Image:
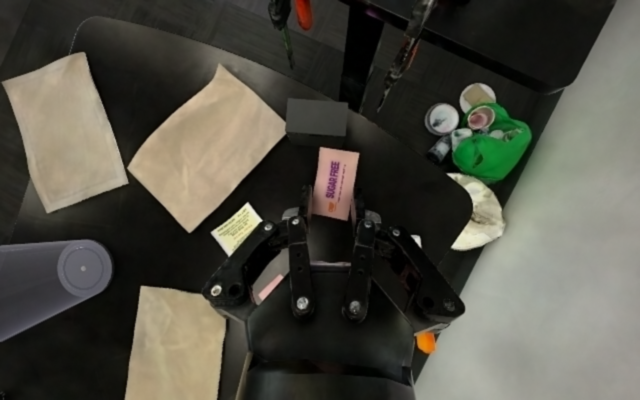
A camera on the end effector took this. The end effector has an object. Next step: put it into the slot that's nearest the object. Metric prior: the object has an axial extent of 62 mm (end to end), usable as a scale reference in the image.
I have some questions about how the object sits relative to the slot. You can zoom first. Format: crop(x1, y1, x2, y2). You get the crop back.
crop(250, 110, 400, 260)
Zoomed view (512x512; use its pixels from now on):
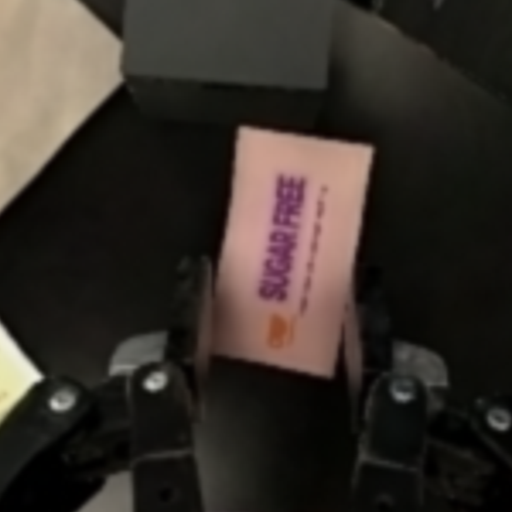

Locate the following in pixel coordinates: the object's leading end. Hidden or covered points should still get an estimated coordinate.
[306, 136]

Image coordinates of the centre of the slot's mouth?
[221, 87]

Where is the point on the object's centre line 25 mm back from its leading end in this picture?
[291, 230]

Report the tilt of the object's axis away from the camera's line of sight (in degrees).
77

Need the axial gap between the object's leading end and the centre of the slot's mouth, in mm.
14

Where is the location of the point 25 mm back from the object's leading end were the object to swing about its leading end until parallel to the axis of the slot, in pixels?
[297, 230]

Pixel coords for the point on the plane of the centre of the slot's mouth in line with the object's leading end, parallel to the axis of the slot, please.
[310, 84]

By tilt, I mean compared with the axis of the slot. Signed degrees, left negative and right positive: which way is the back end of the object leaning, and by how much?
-4°

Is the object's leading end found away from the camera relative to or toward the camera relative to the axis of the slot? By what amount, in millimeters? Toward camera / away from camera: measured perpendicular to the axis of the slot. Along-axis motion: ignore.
Can't tell exactly from this view: probably between 10 mm toward and 3 mm away. A closer look or another angle would help.

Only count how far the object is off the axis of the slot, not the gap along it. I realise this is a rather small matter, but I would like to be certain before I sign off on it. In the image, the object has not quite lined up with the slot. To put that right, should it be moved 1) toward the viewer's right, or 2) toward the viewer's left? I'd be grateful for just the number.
2

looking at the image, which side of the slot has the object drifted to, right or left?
right
